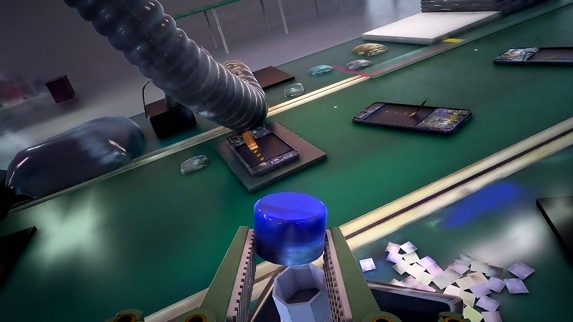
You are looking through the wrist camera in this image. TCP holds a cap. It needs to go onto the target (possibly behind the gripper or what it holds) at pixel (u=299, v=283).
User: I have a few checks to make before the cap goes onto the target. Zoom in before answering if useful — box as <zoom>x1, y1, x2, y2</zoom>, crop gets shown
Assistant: <zoom>240, 172, 390, 322</zoom>
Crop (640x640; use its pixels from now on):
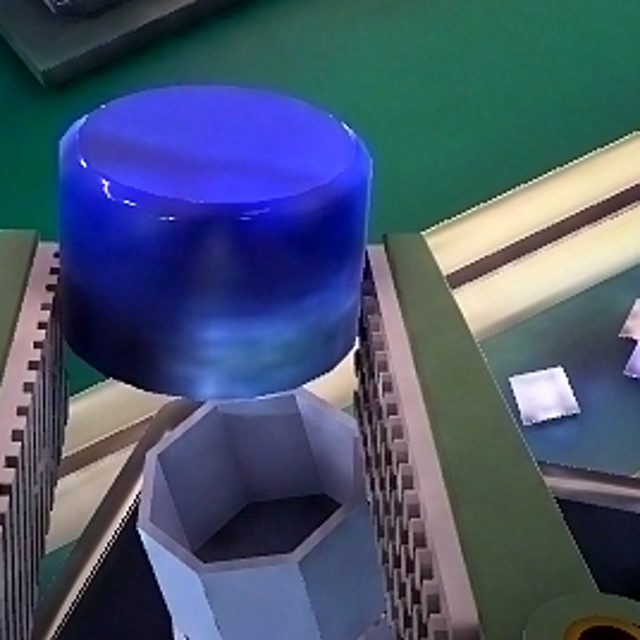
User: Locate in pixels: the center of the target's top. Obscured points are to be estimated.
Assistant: (251, 474)
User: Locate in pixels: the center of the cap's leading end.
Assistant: (208, 313)
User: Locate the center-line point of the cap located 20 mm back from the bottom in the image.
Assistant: (215, 152)
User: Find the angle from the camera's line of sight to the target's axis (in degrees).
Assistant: 45°
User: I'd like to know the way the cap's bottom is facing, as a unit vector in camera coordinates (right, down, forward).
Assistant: [-0.03, 0.95, 0.31]
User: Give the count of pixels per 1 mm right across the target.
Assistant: 8.6
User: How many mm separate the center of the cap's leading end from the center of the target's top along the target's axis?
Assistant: 21.1 mm
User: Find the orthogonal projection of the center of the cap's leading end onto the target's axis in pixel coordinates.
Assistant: (208, 340)
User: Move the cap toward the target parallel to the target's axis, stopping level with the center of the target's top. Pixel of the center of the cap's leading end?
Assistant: (251, 446)
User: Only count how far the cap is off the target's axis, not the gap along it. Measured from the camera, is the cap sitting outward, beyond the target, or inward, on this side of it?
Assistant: Outward
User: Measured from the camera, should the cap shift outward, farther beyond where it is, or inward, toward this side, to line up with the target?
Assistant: Inward
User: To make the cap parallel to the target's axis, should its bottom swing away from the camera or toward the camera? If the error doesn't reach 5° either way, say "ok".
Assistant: Away
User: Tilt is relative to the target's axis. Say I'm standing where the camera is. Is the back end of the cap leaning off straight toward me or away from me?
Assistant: Away
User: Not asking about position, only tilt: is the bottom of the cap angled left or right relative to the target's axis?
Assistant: Left
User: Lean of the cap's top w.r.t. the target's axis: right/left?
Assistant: Right
